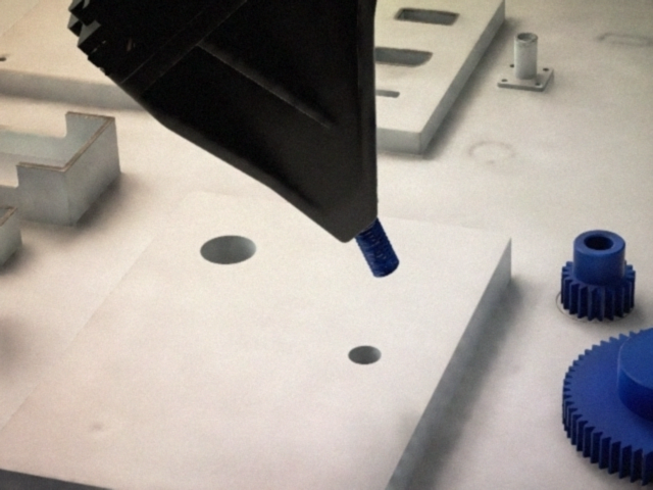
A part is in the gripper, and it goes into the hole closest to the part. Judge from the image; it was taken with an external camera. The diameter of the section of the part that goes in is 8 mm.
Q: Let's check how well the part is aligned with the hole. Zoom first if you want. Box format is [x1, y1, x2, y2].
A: [270, 160, 480, 370]
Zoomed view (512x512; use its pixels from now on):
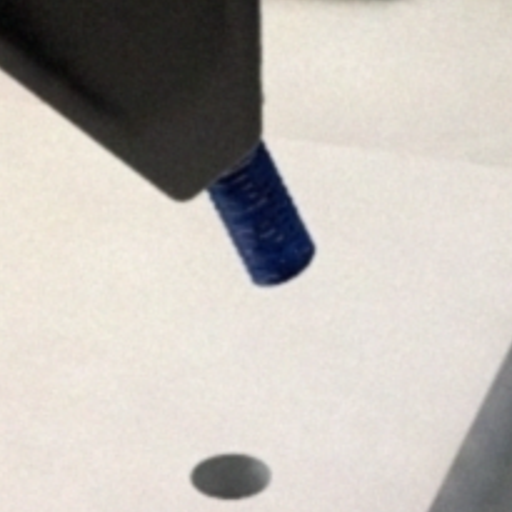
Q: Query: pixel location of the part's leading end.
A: x=284, y=264
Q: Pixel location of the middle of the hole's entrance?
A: x=231, y=476
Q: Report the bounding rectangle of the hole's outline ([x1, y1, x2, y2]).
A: [191, 454, 271, 498]
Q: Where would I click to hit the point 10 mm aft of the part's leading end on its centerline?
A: x=248, y=193
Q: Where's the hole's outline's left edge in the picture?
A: x=191, y=477
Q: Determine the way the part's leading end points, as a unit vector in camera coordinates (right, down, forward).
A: [0.40, 0.78, 0.48]
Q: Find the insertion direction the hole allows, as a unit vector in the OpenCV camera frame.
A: [0.04, 0.86, 0.52]
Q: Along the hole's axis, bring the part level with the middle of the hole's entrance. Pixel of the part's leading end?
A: x=289, y=477
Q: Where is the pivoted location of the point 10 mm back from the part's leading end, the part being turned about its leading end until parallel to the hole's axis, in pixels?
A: x=282, y=186
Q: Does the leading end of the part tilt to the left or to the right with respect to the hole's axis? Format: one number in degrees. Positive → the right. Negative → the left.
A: 22
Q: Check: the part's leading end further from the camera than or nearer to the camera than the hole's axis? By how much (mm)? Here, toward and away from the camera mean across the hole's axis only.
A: 0.6 mm nearer
